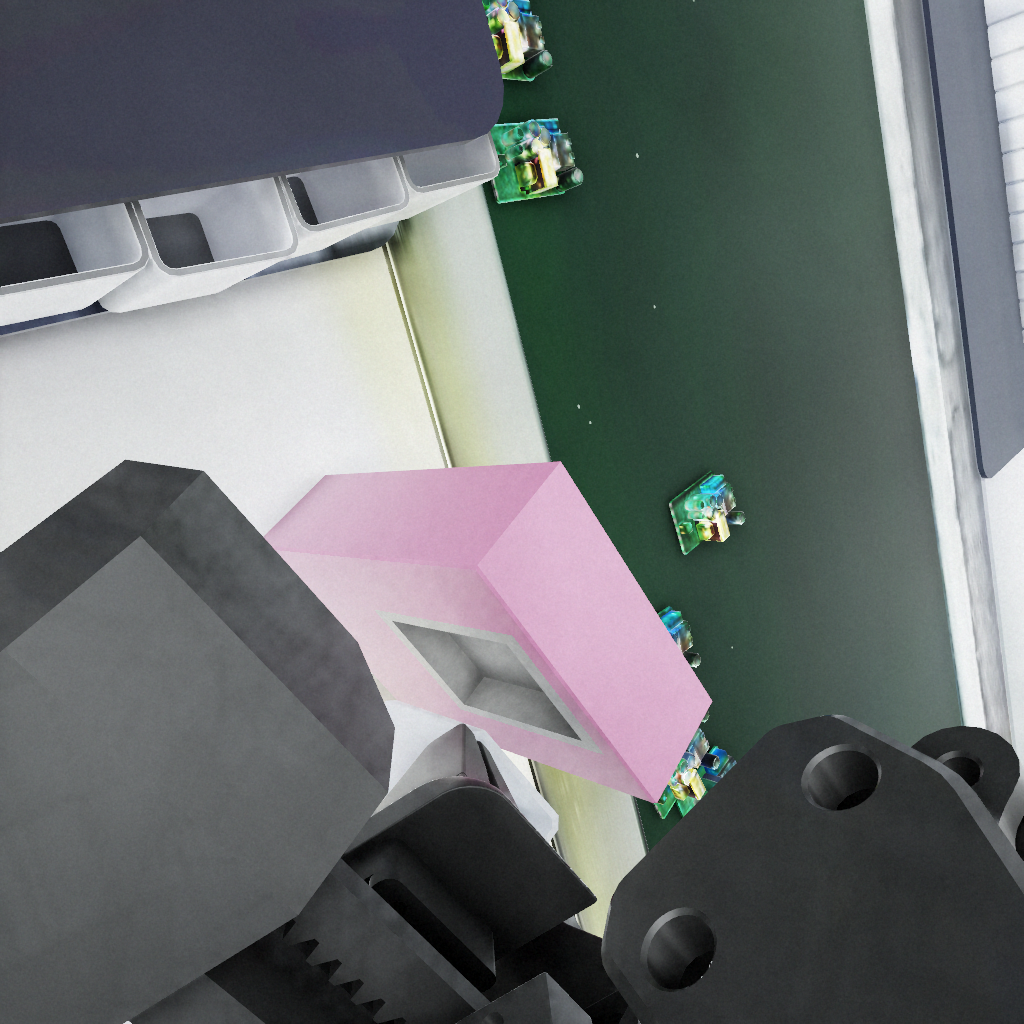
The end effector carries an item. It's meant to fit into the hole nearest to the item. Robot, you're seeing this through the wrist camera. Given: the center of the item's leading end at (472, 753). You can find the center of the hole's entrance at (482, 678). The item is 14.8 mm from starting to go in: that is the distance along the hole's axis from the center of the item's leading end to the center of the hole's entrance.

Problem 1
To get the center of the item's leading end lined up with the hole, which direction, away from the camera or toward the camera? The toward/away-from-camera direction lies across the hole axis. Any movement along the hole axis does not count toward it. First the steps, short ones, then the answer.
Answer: Leading end at (472, 753), hole at (482, 678)
Gap along the axis ≈ 14.8 mm
Pushed straight in, it lands at (503, 708)
Its miss has a component of 12.1 px away from the camera
Scale that way ≈ 1.14 px/mm
Offset = 12.1 / 1.14 = 10.6 mm
Answer: toward

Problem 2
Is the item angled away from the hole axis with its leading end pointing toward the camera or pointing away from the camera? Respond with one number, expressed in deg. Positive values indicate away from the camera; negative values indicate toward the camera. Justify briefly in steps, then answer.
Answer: Leading end at (472, 753)
10 mm back along its center line: (447, 784)
If it were straight, that would be at (449, 785)
The difference has a component of 0.2 px away from the camera
At about 0.77 px/mm, that's 0.2 / 0.77 = 0.3 mm
Its tail end leans asin(0.3 / 10) = 2° that way, so its leading end points toward the camera
Answer: -2

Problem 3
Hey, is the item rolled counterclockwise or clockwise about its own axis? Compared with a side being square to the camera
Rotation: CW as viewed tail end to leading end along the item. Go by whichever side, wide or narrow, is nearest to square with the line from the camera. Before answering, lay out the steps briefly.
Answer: Across its leading end, its midline runs from (433, 709) to (509, 795)
Square to the camera, that would run from (423, 710) to (522, 797)
So it's rolled about 31° clockwise
Answer: clockwise

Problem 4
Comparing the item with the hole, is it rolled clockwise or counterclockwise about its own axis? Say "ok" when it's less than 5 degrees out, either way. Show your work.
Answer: Across its leading end, its midline runs from (433, 709) to (509, 795)
Matched to the hole, that would run from (437, 711) to (504, 792)
So it's rolled about 7° counterclockwise
Answer: counterclockwise

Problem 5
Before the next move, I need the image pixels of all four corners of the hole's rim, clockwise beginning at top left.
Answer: (391, 620), (506, 643), (582, 741), (464, 704)

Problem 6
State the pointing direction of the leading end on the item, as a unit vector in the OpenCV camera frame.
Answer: [0.61, -0.65, 0.45]

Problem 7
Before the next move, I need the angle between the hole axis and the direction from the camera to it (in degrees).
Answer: 72

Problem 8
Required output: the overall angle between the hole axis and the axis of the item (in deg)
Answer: 4
